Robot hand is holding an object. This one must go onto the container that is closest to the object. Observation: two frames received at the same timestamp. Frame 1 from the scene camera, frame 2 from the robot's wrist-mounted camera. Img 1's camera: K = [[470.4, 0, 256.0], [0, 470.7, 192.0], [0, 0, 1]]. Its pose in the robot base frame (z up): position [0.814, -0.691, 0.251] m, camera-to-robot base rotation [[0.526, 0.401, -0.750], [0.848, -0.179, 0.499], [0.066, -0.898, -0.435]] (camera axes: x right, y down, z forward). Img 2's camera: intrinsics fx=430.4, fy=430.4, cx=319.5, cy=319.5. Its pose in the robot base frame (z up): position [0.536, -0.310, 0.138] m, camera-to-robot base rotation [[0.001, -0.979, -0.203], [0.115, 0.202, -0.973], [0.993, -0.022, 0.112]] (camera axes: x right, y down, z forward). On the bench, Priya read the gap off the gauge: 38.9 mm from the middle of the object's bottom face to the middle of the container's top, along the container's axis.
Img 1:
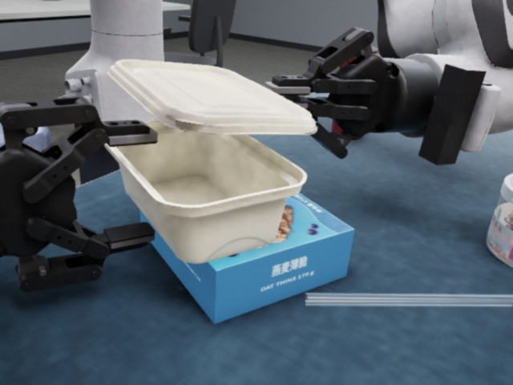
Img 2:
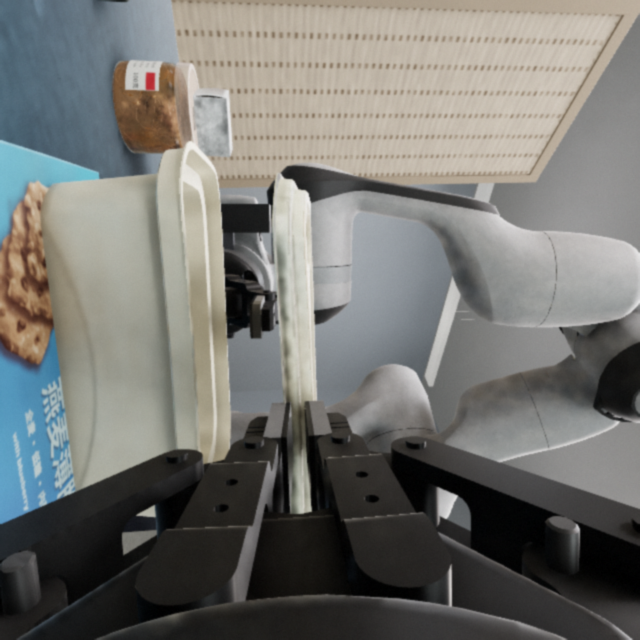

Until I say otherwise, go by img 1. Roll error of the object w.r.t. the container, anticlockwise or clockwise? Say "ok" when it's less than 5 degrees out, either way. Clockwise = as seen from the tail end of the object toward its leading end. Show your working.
Across its leading end, its midline runs from [128, 96] to [271, 101]
Matched to the container, that would run from [129, 96] to [270, 100]
So it's rolled about 2° clockwise
Answer: ok
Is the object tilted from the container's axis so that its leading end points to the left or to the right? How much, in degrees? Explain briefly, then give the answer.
Leading end at [206, 98]
10 mm back along its center line: [207, 87]
If it were straight, that would be at [206, 87]
The difference has a component of 1.3 px to the right
At about 1.21 px/mm, that's 1.3 / 1.21 = 1.1 mm
Its tail end leans asin(1.1 / 10) = 6° that way, so its leading end points to the left
Answer: left, 6 degrees
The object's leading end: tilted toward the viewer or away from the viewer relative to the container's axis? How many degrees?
toward, 1 degree
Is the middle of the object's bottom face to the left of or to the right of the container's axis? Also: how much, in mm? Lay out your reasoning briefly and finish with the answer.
Leading end at [206, 98], container at [196, 151]
Gap along the axis ≈ 38.9 mm
Pushed straight on, it lands at [205, 142]
Its miss has a component of 8.2 px to the right
Scale that way ≈ 1.18 px/mm
Offset = 8.2 / 1.18 = 6.9 mm
Answer: right, 6.9 mm
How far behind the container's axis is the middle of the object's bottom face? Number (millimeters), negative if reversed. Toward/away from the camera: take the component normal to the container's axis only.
22.5
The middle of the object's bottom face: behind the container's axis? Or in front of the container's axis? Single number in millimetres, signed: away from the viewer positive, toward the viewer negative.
22.5
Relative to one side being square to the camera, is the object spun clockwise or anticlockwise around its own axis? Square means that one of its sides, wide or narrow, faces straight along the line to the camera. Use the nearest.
anticlockwise
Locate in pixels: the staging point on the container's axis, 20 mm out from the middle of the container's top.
[197, 128]
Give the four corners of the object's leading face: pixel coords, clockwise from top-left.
[98, 68], [225, 76], [334, 135], [173, 137]
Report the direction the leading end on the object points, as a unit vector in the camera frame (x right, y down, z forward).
[-0.17, 0.90, 0.40]
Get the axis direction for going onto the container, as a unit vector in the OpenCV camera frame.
[-0.07, 0.90, 0.43]
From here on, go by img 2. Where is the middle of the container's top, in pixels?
[214, 338]
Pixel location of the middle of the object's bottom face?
[291, 377]
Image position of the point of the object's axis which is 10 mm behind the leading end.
[311, 376]
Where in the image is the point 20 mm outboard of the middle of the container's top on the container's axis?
[253, 337]
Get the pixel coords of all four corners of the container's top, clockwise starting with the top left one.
[179, 124], [220, 172], [232, 440], [207, 582]
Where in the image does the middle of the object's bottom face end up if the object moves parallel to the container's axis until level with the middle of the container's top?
[212, 380]
